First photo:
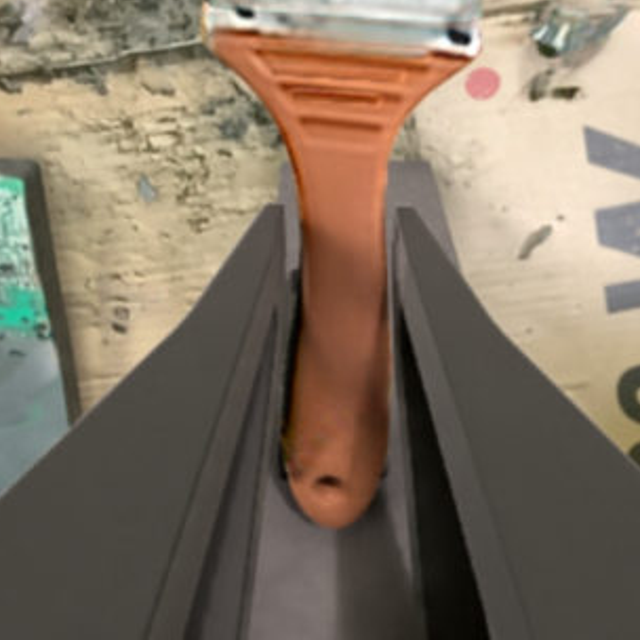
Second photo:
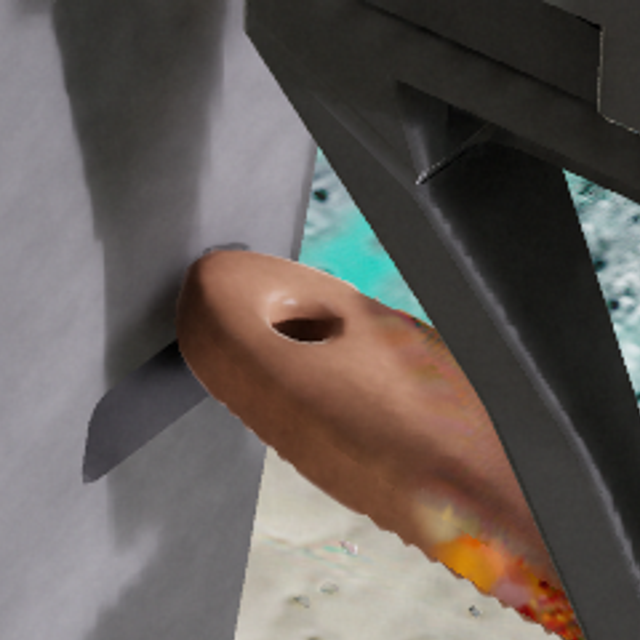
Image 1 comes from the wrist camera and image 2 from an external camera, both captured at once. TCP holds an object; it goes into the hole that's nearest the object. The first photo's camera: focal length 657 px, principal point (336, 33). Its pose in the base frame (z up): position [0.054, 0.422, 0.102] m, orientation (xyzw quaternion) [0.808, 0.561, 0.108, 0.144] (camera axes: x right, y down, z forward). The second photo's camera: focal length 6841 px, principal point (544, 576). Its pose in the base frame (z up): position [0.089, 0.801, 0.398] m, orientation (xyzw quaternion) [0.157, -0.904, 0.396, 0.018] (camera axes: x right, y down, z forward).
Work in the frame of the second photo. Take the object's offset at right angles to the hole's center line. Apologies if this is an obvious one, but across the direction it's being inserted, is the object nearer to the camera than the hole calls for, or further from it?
nearer

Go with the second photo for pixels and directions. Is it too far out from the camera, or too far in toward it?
Too far in toward the camera, 8.6 mm.

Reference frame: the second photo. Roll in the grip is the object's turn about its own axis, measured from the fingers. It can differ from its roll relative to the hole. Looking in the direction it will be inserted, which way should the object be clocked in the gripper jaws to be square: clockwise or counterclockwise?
Counterclockwise

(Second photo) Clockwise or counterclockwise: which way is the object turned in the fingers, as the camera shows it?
clockwise

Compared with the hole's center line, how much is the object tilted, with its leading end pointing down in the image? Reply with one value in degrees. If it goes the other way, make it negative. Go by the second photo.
-1

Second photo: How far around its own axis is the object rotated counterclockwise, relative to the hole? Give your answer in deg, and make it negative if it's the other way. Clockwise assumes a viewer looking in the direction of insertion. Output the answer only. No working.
-8

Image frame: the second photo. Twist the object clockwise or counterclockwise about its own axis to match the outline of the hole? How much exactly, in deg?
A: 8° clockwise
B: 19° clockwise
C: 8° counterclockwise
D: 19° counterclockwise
C

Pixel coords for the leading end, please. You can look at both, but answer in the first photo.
(333, 513)

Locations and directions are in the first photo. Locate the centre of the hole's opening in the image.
(333, 455)

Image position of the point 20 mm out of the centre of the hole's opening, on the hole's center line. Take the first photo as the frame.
(334, 384)

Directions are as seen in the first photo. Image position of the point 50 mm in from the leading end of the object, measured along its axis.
(336, 304)

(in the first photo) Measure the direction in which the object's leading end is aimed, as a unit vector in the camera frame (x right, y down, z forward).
[-0.01, 0.94, 0.33]

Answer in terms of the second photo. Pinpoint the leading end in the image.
(191, 281)

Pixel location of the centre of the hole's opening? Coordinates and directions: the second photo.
(171, 383)

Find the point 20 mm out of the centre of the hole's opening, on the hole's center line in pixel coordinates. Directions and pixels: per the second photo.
(354, 501)

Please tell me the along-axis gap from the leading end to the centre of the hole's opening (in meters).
0.0002 m

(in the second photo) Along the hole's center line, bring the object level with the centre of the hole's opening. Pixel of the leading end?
(188, 280)

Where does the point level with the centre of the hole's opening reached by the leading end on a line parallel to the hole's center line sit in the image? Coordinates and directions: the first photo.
(332, 513)

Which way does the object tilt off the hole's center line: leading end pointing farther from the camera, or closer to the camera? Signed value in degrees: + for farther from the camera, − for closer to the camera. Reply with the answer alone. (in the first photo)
-1
